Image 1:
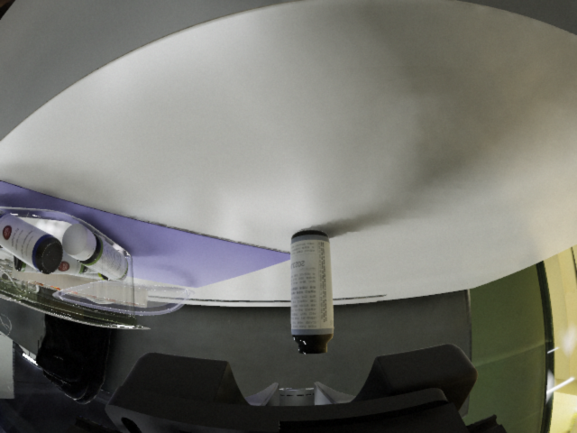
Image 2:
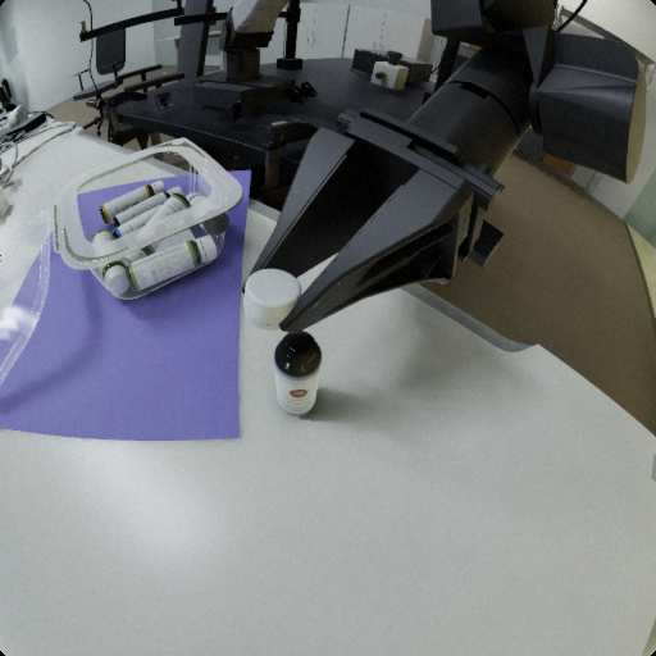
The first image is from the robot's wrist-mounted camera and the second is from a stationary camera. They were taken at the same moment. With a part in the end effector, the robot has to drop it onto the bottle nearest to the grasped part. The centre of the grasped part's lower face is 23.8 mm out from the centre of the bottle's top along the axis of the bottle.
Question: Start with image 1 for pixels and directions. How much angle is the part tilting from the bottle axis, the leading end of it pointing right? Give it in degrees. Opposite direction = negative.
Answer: -0.8

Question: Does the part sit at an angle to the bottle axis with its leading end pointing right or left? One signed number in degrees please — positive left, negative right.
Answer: 0.8

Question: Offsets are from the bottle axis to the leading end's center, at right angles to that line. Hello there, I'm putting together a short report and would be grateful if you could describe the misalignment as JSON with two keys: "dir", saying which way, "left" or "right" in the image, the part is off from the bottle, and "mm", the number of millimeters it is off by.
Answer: {"dir": "left", "mm": 9.4}

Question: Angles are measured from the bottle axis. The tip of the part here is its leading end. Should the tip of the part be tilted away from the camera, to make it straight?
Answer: No

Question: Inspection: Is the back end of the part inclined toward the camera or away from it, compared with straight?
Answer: The back end is inclined 10.6° toward the camera.

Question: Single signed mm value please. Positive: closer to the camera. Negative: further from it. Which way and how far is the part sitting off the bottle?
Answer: -7.7

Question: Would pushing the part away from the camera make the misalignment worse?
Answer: Yes
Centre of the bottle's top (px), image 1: (312, 352)
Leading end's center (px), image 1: (296, 388)
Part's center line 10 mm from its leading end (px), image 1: (296, 404)
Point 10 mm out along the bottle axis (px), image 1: (312, 369)
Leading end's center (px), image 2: (270, 310)
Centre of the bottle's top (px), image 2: (298, 344)
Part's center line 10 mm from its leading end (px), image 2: (272, 292)
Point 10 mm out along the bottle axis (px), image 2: (299, 332)
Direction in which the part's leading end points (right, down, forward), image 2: [-0.23, 0.65, 0.72]
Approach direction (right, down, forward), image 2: [-0.10, 0.56, 0.82]
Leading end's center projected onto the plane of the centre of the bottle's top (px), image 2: (272, 342)
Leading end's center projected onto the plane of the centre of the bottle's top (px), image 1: (296, 351)
